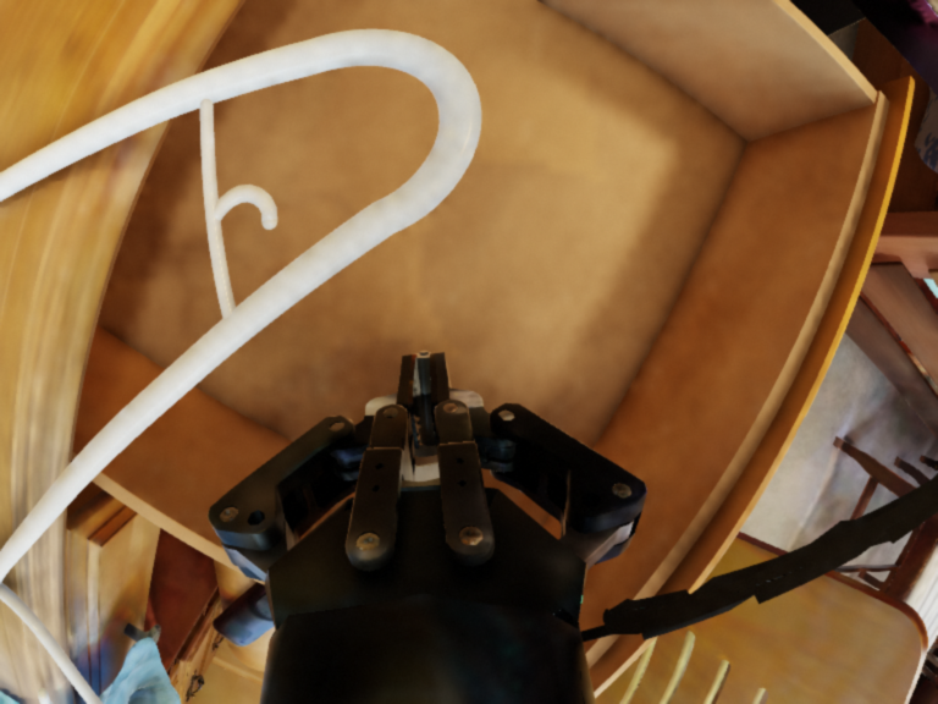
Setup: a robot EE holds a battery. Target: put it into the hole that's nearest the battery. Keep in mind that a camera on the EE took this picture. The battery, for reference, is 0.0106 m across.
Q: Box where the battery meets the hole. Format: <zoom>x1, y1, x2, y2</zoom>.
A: <zoom>380, 320, 530, 470</zoom>
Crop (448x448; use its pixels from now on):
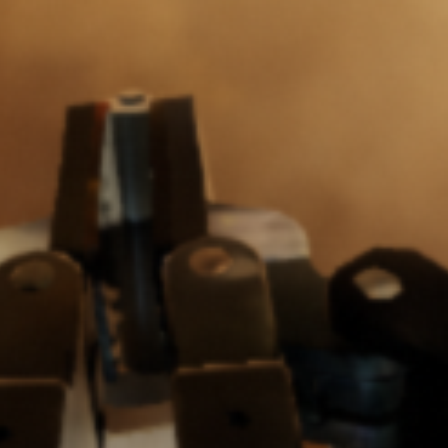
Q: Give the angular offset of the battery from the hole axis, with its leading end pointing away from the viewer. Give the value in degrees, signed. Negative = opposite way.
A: 6
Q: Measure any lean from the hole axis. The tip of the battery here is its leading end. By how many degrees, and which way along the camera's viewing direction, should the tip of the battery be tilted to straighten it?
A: 6° toward the camera
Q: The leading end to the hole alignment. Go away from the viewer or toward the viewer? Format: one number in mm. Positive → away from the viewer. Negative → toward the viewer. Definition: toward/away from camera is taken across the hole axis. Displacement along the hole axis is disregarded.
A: -2.1
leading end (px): (154, 363)
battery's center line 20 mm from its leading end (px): (144, 246)
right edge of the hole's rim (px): (188, 383)
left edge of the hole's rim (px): (89, 391)
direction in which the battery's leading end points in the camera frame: [0.05, 0.96, 0.29]
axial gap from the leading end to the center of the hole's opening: 3.0 mm
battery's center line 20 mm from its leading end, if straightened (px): (143, 241)
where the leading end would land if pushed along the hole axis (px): (156, 381)
